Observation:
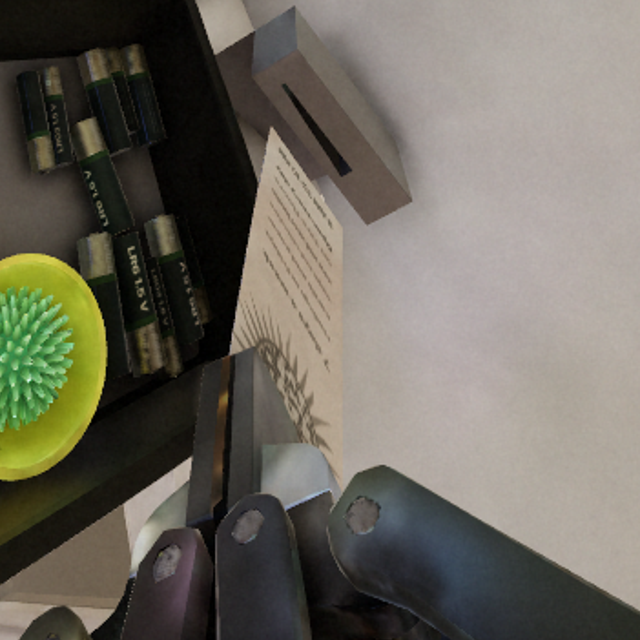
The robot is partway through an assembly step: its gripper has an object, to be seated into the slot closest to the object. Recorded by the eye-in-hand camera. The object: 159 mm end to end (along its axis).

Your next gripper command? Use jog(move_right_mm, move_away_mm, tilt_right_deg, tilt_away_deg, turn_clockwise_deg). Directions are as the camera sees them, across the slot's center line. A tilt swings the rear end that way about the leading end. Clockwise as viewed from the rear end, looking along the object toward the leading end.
jog(6.6, -1.5, 3, 15, 0)
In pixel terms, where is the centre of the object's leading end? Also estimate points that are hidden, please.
(306, 176)
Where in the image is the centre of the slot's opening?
(317, 128)
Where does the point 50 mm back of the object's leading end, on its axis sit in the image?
(302, 237)
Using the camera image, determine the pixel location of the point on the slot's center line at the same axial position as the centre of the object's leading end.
(321, 173)
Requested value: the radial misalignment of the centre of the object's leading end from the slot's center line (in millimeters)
6.8 mm
